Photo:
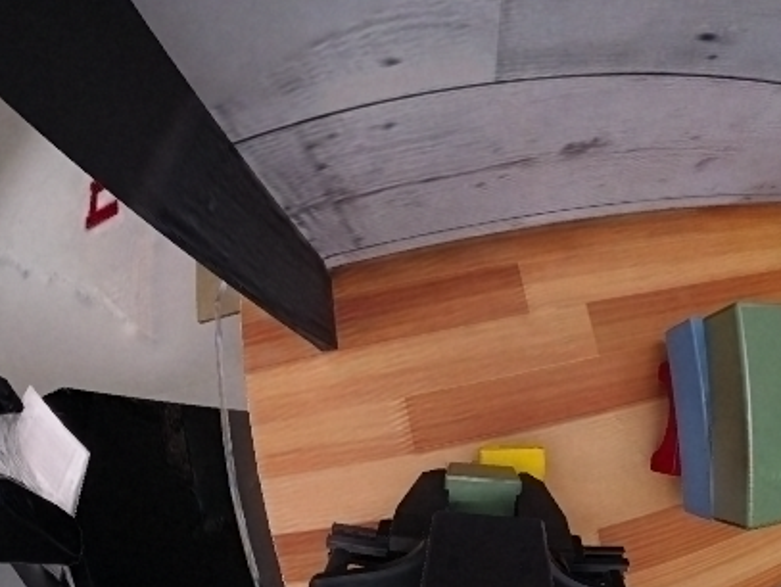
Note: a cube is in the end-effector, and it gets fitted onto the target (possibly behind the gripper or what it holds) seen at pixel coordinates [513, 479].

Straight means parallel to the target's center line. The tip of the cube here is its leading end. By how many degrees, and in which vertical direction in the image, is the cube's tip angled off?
6.3° up
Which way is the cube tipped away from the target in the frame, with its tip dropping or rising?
rising
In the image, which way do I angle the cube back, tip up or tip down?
Tip down
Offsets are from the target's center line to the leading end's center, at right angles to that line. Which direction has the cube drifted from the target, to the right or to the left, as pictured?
It has drifted to the left.
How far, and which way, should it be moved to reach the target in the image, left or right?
15.4 mm right
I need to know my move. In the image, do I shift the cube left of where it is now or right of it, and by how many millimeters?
Right of it, 15.4 mm
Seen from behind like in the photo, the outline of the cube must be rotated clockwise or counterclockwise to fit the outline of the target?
counterclockwise
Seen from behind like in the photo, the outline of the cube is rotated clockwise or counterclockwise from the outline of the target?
clockwise
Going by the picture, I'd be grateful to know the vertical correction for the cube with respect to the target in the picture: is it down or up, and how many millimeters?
Up, 6.7 mm
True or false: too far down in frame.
True
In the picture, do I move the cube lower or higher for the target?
Move it higher in the picture.
